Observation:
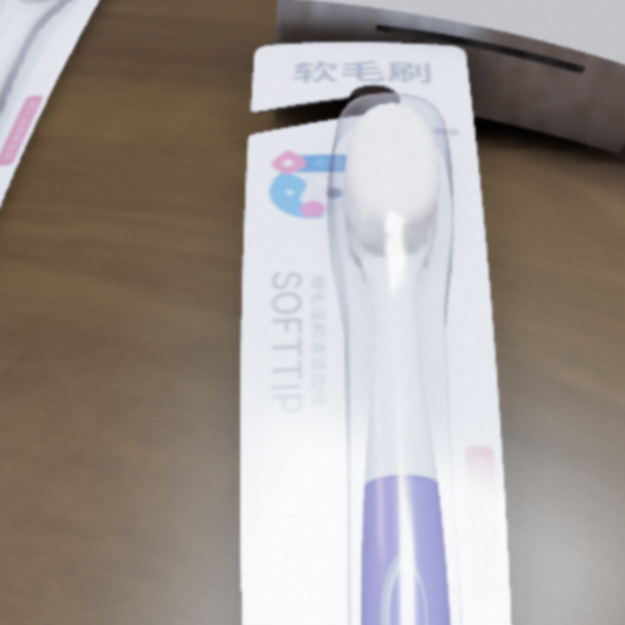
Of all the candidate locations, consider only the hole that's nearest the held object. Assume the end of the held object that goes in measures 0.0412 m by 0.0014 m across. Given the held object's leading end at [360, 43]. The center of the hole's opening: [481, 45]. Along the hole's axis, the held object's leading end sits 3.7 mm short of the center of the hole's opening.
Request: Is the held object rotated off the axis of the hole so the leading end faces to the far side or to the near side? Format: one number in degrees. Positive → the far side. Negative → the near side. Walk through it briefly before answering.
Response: If it were straight, the held object would be seen about 40° from end-on
It's seen about 40° from end-on
Its back end leans 40 - 40 = 0°
Answer: 0
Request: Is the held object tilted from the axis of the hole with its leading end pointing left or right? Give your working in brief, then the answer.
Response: Leading end at [360, 43]
50 mm back along its center line: [364, 205]
If it were straight, that would be at [319, 201]
The difference has a component of 44.9 px right
At about 5.71 px/mm, that's 44.9 / 5.71 = 7.9 mm
Its back end leans asin(7.9 / 50) = 9° that way, so its leading end points left
Answer: left
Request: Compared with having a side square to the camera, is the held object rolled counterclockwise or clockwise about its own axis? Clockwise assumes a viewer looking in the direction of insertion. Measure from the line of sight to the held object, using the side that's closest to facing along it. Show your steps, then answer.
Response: Across its leading end, its midline runs from [257, 46] to [462, 46]
Square to the camera, that would run from [257, 50] to [462, 43]
So it's rolled about 3° clockwise
Answer: clockwise
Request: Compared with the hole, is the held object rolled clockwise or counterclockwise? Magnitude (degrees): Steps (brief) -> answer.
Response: Across its leading end, its midline runs from [257, 46] to [462, 46]
Matched to the hole, that would run from [257, 41] to [461, 51]
So it's rolled about 4° counterclockwise
Answer: 4 degrees counterclockwise
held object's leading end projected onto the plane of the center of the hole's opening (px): [362, 33]
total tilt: 9 degrees
